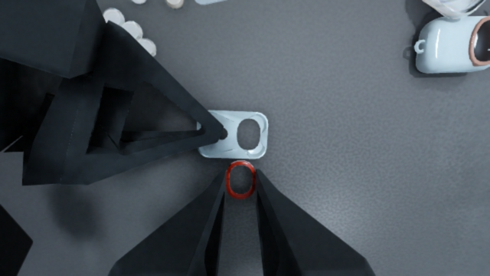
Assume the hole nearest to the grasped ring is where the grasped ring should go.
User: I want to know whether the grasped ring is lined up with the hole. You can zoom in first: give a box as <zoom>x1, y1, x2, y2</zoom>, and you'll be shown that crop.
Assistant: <zoom>160, 70, 350, 260</zoom>
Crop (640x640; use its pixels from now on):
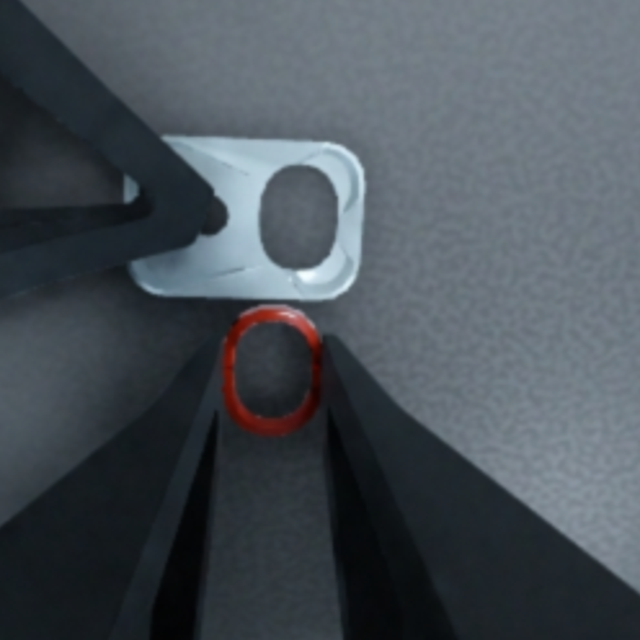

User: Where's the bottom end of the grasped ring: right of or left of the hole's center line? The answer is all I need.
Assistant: Right

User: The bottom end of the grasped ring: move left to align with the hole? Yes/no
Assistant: Yes

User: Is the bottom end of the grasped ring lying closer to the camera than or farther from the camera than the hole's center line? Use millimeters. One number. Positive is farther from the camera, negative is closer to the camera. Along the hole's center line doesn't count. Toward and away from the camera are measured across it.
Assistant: 31

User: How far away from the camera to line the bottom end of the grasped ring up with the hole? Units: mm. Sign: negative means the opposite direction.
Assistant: -31

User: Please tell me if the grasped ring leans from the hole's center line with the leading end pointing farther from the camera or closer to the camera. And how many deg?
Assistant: Farther, 1°

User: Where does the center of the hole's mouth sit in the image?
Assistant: (244, 220)

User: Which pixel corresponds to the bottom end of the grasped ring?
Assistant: (272, 367)

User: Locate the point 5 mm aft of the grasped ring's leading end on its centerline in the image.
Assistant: (272, 376)

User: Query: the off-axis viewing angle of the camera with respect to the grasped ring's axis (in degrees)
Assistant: 23°

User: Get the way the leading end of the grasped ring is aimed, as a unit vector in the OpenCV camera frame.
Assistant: [-0.04, -0.15, 0.99]

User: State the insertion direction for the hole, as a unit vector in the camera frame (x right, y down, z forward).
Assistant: [-0.04, -0.17, 0.99]

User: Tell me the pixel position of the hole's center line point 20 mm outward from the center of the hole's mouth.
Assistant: (240, 236)

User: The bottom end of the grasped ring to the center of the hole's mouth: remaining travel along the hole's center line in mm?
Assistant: Unclear when looking along the axis: roughly 0 to 13 mm. A look from the side would help.

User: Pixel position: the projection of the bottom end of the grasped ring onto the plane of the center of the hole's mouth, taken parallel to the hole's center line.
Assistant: (271, 351)

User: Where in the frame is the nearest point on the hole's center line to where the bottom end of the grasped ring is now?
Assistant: (243, 226)
